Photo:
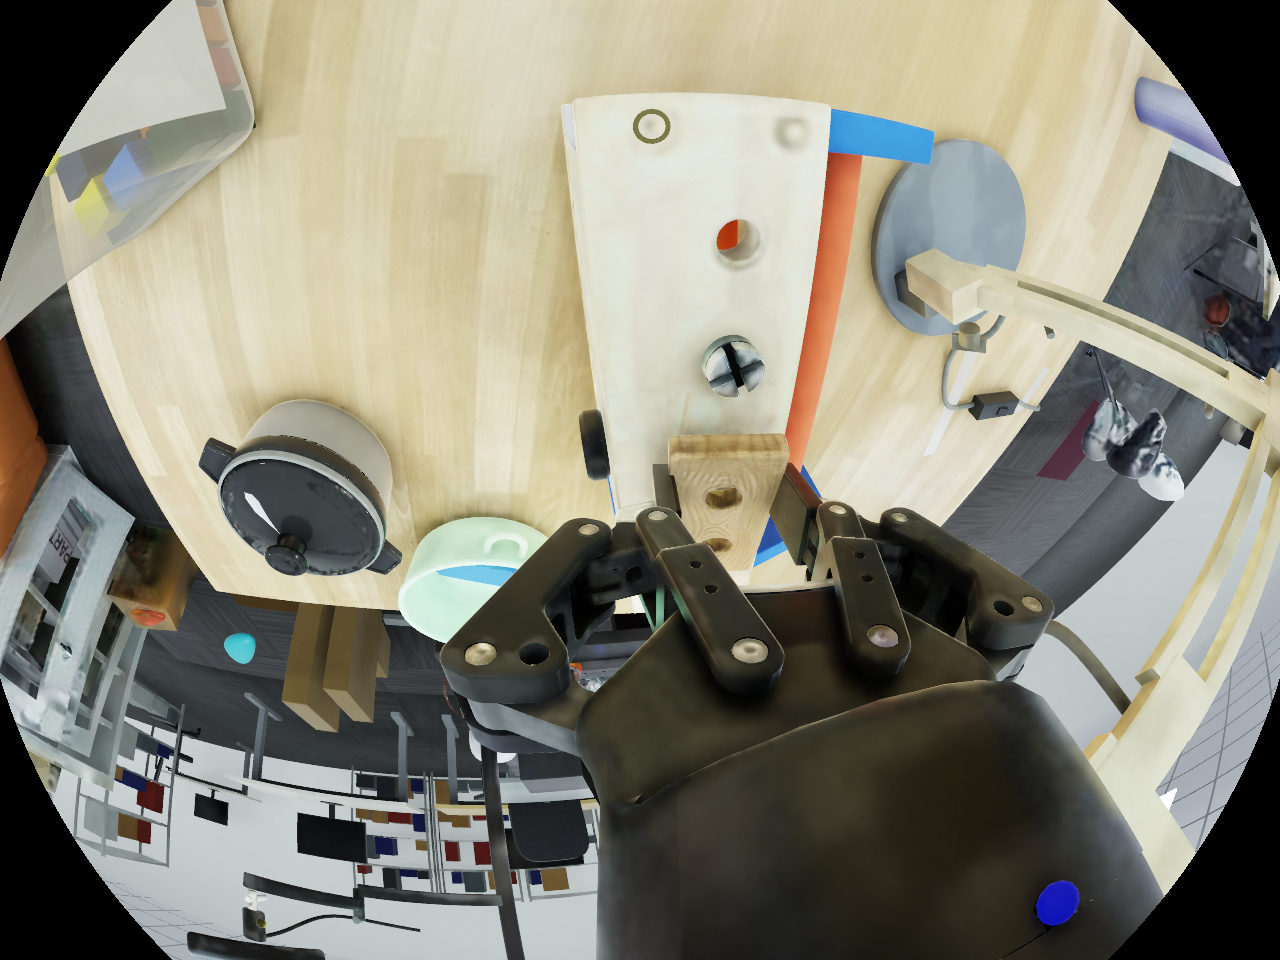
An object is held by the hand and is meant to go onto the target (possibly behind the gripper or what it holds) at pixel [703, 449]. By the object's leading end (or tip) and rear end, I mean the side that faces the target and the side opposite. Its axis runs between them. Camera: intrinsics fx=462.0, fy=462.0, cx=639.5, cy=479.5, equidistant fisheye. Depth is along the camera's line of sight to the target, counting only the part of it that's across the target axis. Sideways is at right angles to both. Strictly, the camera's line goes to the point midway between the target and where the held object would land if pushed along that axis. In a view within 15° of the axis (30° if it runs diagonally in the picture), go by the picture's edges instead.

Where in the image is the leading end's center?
(716, 506)
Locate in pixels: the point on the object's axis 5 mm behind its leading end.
(717, 516)
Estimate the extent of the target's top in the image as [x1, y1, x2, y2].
[570, 96, 833, 614]
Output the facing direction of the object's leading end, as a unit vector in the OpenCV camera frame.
[-0.01, -0.80, 0.60]
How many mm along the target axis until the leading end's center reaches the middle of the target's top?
10.0 mm
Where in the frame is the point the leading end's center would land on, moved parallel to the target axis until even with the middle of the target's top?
(710, 488)
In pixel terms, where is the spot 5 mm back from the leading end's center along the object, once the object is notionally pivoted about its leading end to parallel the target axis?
(720, 515)
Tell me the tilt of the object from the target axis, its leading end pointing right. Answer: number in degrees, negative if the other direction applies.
12
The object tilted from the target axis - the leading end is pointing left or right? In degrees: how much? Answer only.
12° right
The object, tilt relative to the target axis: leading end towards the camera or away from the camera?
Towards
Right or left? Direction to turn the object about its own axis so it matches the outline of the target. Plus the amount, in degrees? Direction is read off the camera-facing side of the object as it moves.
0°
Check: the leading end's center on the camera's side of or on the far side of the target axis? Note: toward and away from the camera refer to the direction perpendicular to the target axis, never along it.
Far side
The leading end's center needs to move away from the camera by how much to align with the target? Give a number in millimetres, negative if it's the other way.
-23.6
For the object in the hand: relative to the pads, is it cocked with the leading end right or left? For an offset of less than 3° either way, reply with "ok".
ok
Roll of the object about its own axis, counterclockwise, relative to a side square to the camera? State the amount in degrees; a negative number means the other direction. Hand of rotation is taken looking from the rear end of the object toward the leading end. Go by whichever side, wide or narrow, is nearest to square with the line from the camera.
-9
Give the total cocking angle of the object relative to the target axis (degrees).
12
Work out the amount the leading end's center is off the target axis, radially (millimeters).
23.8
